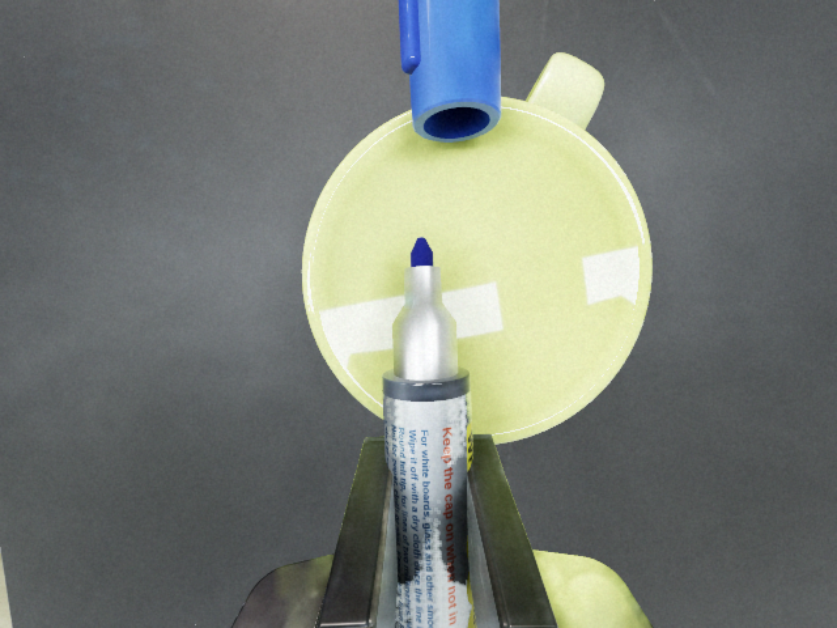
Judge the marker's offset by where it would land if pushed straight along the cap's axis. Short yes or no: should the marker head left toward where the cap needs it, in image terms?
No

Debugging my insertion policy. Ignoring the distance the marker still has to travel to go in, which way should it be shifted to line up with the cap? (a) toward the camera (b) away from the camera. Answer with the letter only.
b

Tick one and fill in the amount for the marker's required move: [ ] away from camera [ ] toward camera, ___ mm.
Away from camera, 2.8 mm

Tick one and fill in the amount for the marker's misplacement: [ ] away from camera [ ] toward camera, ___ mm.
Toward camera, 2.8 mm

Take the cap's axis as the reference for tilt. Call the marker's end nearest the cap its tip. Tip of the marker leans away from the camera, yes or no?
Yes

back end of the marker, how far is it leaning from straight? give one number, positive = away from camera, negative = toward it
-3.3°
